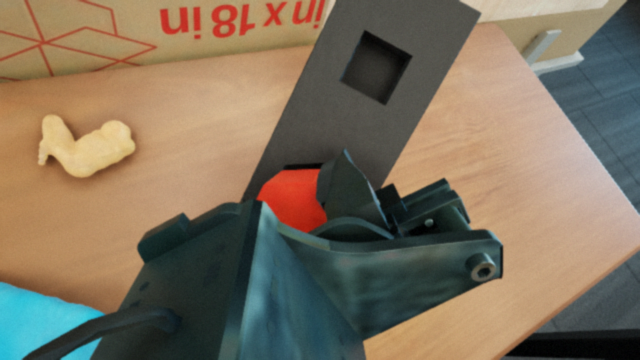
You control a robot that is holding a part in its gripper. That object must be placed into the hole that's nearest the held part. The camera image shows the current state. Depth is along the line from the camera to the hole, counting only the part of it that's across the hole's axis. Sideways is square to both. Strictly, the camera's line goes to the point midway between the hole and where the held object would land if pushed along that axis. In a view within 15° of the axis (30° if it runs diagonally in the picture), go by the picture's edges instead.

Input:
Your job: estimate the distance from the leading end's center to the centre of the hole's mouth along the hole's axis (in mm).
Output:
11.3

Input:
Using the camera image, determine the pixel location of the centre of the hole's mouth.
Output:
x=307, y=197

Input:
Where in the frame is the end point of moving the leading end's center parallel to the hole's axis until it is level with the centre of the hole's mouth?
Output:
x=307, y=197

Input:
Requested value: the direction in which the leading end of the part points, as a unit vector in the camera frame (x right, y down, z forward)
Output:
[0.11, -0.20, 0.97]

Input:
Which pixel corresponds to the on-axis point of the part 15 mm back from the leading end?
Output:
x=298, y=215

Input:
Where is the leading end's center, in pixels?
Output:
x=304, y=204
